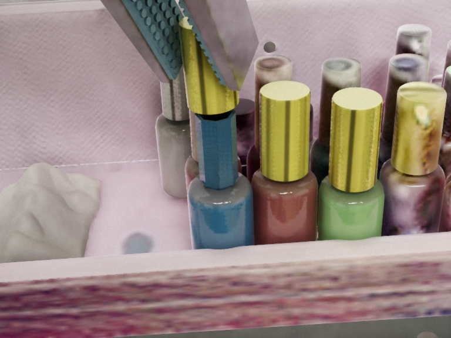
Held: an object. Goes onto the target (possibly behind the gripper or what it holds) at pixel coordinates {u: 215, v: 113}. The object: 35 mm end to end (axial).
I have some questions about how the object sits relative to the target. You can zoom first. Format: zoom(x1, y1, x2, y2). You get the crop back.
zoom(170, 40, 270, 140)
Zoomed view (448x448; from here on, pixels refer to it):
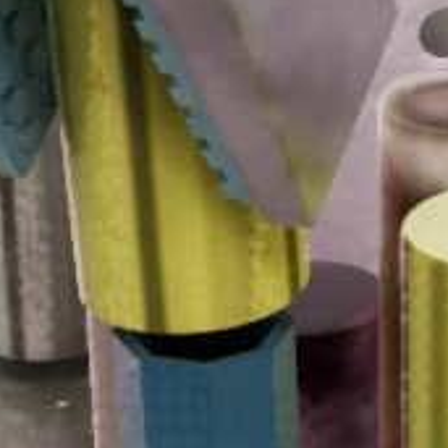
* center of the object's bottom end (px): (194, 284)
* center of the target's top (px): (203, 326)
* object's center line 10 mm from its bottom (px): (184, 182)
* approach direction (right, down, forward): [0.04, 0.84, 0.54]
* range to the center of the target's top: 28.8 cm
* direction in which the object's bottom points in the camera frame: [0.08, 0.86, 0.50]
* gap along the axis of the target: 2.1 mm
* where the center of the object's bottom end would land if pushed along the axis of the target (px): (196, 305)
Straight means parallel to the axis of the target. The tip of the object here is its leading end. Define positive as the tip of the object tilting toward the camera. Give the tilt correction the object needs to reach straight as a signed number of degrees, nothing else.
-2.7
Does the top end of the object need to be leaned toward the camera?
Yes
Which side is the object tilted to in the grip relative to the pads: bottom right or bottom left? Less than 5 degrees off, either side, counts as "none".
none
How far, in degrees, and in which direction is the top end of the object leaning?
2.0° to the left
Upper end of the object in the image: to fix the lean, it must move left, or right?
right
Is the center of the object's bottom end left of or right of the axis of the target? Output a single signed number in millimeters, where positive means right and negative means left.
-0.5
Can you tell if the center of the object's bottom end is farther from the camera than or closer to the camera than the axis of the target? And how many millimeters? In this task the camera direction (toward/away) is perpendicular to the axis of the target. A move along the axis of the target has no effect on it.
4.1 mm farther
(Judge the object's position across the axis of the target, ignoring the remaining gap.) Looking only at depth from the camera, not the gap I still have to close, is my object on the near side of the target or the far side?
It's on the far side.
